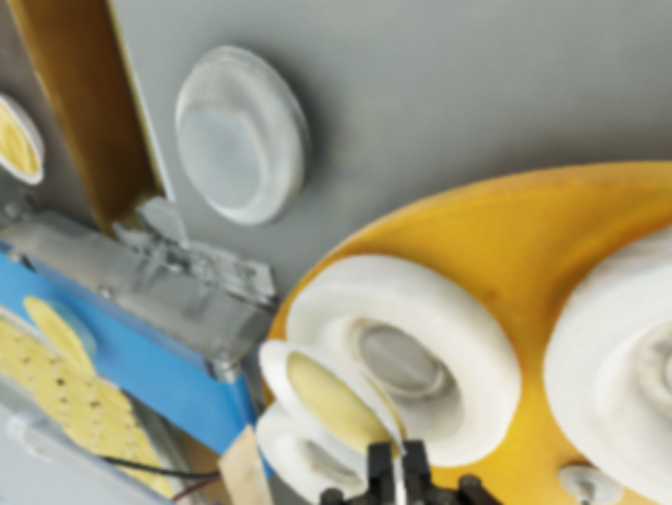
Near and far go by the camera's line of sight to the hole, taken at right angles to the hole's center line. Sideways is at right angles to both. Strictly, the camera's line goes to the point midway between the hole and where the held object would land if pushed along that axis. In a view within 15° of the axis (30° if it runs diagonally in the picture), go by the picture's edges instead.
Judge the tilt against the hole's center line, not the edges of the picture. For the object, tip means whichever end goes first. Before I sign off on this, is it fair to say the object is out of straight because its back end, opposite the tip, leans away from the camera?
Yes

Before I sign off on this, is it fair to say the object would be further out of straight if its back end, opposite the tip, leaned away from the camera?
Yes

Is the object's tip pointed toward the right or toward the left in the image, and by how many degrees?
Toward the right, 5°

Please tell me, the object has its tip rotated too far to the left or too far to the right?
Too far to the right.

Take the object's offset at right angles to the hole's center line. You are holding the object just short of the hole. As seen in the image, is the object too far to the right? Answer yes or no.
No
